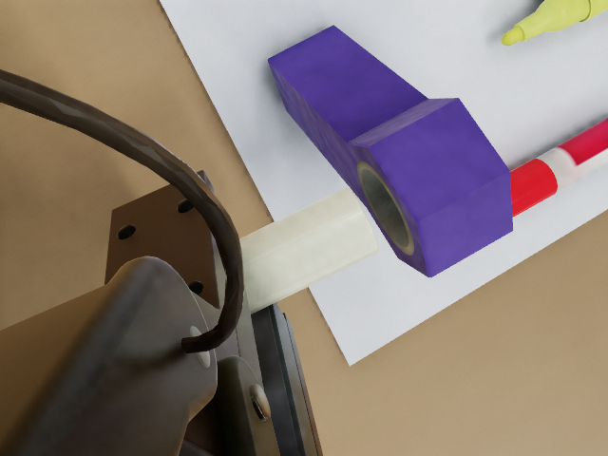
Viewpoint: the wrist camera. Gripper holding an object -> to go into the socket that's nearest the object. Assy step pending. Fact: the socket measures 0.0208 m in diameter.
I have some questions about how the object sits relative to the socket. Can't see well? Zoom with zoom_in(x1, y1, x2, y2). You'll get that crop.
zoom_in(220, 30, 560, 370)
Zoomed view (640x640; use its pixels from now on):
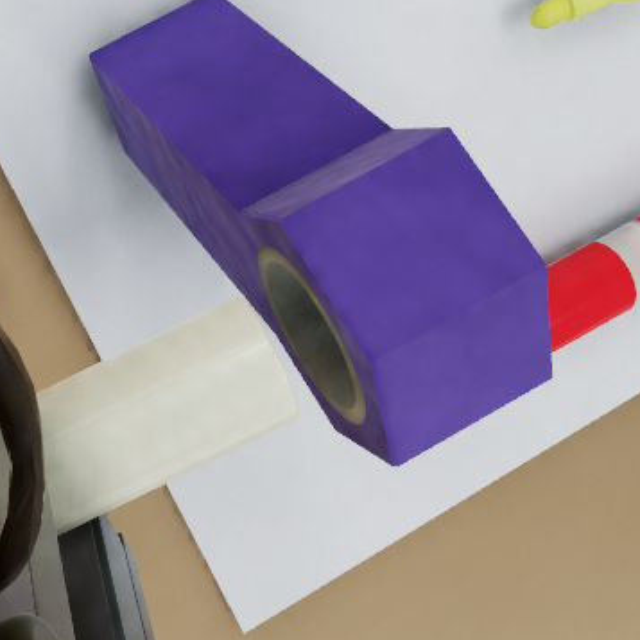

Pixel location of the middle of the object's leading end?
(269, 356)

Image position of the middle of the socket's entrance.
(309, 335)

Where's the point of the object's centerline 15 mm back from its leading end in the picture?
(147, 415)

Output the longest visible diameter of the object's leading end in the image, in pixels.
137 px

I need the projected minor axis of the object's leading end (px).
18 px

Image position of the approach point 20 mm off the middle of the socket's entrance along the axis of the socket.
(169, 413)

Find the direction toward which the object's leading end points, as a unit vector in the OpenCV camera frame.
[0.90, -0.44, 0.04]

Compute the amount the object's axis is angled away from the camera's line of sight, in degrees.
82.7°

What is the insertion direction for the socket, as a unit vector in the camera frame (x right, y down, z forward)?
[0.87, -0.48, 0.11]

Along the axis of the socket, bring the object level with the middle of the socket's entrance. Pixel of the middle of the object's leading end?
(335, 319)

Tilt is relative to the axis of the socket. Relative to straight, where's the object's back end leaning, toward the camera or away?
It's leaning away from the camera.

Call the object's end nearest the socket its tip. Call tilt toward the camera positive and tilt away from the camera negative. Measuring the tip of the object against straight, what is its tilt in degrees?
+4.0°

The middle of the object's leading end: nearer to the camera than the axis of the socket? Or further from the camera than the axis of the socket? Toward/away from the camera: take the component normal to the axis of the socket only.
Nearer

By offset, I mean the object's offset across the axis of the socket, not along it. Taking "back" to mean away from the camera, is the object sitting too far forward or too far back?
too far forward
